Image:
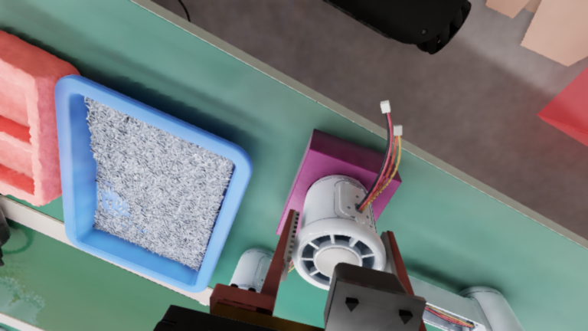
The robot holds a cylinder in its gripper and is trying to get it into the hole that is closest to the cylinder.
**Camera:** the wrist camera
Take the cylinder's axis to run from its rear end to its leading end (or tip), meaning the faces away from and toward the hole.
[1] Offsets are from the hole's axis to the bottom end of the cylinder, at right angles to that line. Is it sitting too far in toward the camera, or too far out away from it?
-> Too far in toward the camera
